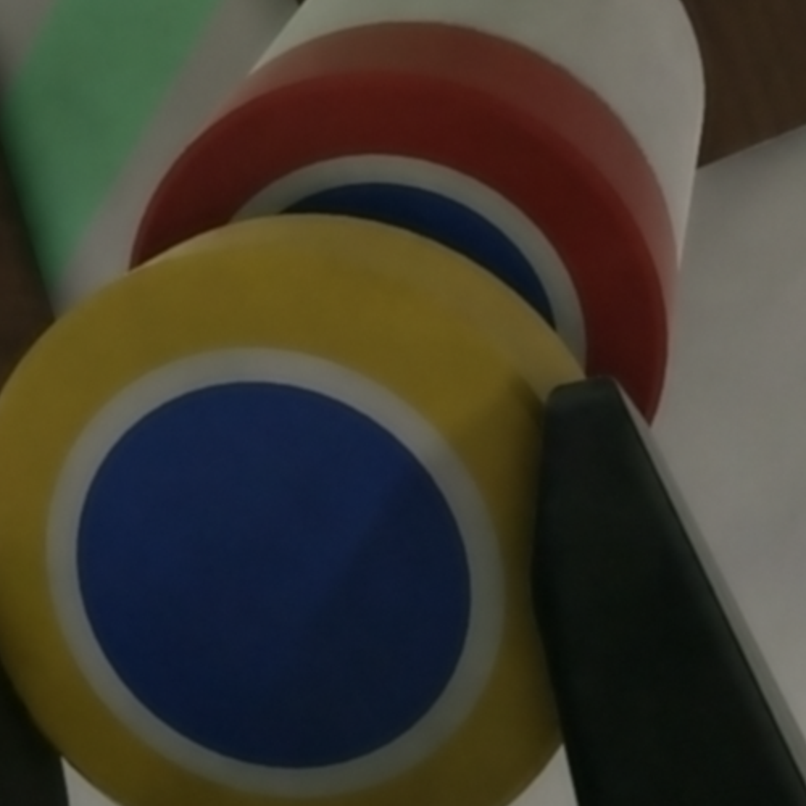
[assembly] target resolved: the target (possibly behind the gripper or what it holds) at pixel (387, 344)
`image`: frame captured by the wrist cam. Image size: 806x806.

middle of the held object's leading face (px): (324, 514)
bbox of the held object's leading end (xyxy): [44, 211, 629, 786]
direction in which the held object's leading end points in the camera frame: [0.28, -0.32, 0.91]
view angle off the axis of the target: 28°
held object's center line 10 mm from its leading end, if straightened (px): (289, 595)
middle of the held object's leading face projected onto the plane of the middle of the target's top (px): (375, 392)

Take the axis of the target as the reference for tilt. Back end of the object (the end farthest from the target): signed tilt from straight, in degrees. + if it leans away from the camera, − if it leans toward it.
-10°

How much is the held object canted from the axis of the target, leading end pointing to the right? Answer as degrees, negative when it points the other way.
7

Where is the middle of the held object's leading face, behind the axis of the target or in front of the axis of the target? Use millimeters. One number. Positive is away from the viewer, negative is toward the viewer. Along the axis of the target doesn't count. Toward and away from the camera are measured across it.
4.1

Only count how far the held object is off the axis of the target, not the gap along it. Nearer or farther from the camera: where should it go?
nearer
